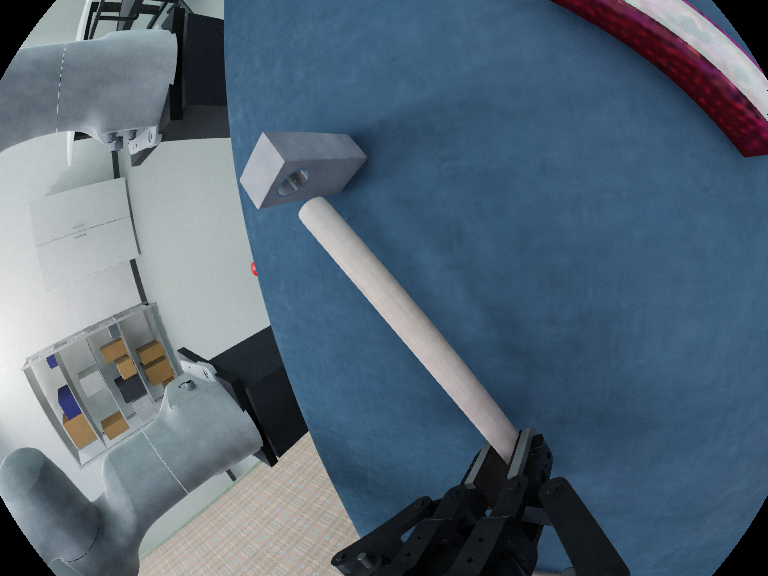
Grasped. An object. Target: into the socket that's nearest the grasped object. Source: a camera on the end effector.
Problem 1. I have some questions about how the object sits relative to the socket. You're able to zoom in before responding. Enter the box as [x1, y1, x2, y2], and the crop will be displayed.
[240, 130, 410, 300]
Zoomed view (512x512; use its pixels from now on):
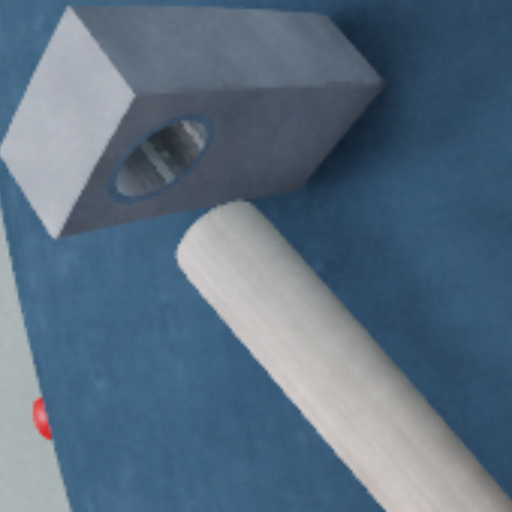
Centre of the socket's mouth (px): (161, 159)
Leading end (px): (209, 227)
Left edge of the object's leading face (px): (173, 256)
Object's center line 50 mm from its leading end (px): (418, 482)
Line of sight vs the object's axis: 69.8°
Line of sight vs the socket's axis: 61.5°
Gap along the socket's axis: 16 mm
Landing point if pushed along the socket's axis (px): (156, 155)

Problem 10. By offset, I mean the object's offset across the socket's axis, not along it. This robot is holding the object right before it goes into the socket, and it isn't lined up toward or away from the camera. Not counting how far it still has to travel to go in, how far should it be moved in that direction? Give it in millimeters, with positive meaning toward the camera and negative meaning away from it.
-2 mm

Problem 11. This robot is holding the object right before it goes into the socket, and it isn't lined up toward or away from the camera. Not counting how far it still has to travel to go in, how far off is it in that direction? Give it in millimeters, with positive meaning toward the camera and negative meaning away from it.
+2 mm

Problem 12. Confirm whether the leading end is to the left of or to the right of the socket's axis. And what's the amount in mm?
0 mm

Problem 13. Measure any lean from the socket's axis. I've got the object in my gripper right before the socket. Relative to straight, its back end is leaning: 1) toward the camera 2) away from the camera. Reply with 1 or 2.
2

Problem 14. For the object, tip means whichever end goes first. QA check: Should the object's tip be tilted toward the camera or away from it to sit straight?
The tip should be tilted 3.1° away from the camera.

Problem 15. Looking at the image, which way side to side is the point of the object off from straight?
Left
